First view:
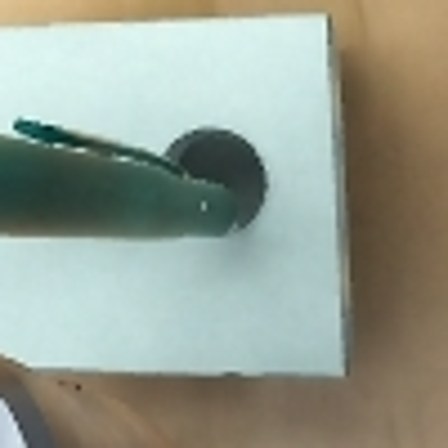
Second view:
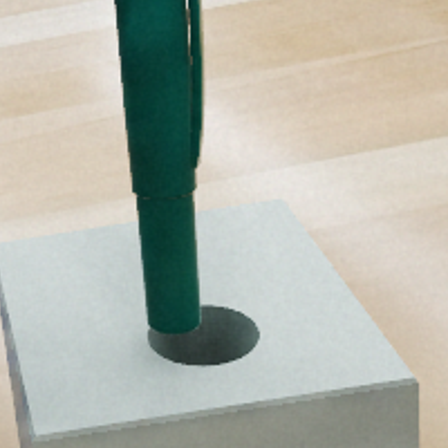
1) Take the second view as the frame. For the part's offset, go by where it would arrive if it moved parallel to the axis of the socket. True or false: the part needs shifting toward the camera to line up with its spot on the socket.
False
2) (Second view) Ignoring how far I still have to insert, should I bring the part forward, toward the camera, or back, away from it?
I should bring it back.
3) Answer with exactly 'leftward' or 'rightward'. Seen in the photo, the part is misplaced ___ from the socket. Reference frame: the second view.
leftward
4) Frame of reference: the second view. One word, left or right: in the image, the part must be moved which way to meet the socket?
right
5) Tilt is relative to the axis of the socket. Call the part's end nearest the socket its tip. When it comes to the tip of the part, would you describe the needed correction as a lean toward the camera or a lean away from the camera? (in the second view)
Away
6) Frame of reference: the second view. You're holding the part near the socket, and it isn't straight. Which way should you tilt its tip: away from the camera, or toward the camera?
away
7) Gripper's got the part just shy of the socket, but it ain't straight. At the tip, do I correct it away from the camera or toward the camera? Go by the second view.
Away
